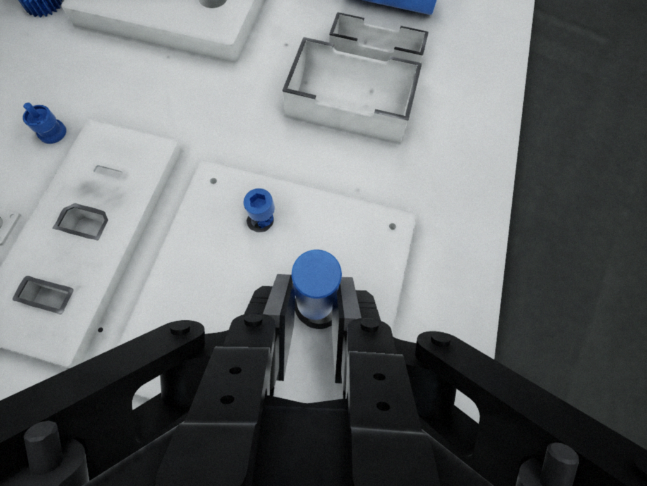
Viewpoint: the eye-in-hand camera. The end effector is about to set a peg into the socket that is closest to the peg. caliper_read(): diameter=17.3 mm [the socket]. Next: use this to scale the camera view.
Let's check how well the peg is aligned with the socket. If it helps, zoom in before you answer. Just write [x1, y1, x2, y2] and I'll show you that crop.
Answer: [260, 220, 380, 340]
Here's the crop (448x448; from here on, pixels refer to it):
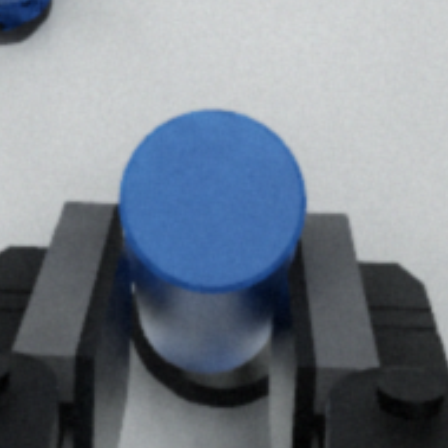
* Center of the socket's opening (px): (224, 313)
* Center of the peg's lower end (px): (207, 304)
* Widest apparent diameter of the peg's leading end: 138 px
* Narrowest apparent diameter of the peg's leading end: 137 px
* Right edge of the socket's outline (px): (298, 314)
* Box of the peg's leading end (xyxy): [138, 236, 276, 374]
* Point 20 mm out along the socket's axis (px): (227, 268)

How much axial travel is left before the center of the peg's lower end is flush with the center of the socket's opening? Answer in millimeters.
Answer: Hard to tell when looking along the axis: probably 0 to 9 mm. A look from the side would settle it.
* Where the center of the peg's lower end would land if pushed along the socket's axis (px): (207, 311)

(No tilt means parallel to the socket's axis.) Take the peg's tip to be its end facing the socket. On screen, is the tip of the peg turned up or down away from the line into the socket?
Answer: up

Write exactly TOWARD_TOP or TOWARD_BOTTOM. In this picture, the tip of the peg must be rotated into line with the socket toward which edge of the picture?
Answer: TOWARD_BOTTOM

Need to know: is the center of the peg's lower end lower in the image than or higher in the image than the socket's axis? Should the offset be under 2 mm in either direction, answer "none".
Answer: none
